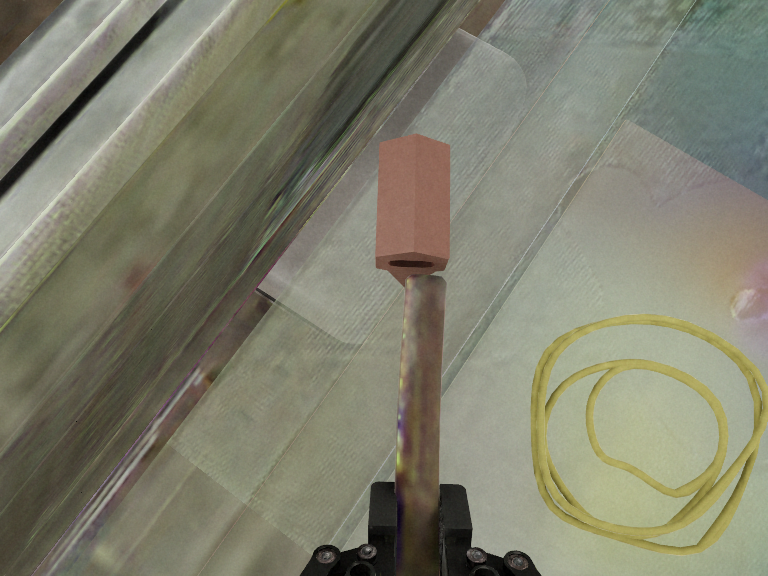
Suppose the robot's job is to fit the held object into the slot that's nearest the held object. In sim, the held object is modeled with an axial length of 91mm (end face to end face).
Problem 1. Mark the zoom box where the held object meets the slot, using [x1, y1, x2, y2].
[290, 230, 540, 480]
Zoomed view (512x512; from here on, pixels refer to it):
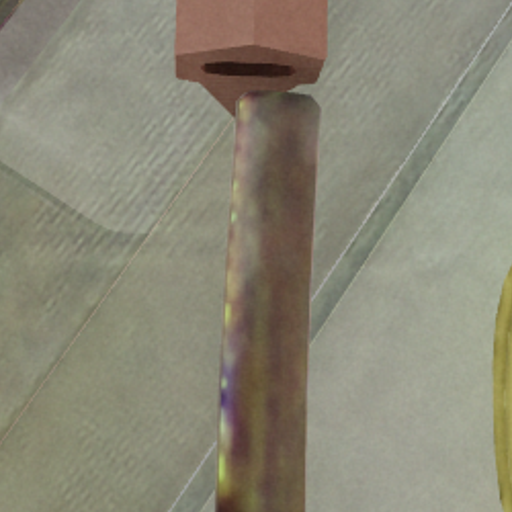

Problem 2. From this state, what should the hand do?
Tilt the held object's rear end 3° toward the camera, pivoting on its leading end. Move the held object 4.7 mm left and 1.6 mm away from the camera. Then push it straight in.
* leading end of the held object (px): (278, 93)
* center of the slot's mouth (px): (248, 69)
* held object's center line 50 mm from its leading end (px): (267, 429)
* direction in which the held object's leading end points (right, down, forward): [0.04, -0.98, 0.20]
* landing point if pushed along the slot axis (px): (278, 67)
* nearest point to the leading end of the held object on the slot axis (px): (247, 96)
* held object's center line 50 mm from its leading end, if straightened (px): (272, 430)
